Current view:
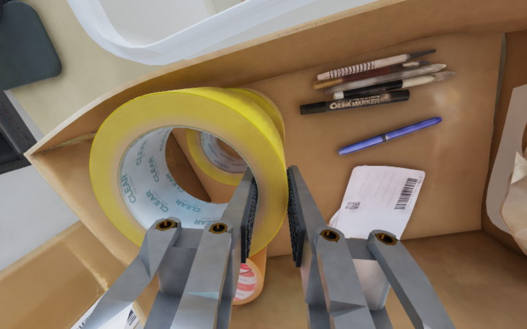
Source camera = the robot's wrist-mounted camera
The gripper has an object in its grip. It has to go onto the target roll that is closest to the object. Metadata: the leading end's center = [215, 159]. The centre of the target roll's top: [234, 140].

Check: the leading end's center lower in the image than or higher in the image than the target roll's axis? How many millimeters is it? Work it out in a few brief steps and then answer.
Leading end at [215, 159], target roll at [234, 140]
Gap along the axis ≈ 72.8 mm
Pushed straight on, it lands at [234, 139]
Its miss has a component of 0.9 px toward the top of the picture
Scale that way ≈ 0.81 px/mm
Offset = 0.9 / 0.81 = 1.1 mm
Answer: higher, 1.1 mm
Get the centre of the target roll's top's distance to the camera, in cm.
25.0 cm
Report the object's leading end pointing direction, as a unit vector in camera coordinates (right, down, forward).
[0.05, -0.39, 0.92]
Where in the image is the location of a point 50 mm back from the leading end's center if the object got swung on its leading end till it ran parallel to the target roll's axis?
[191, 184]
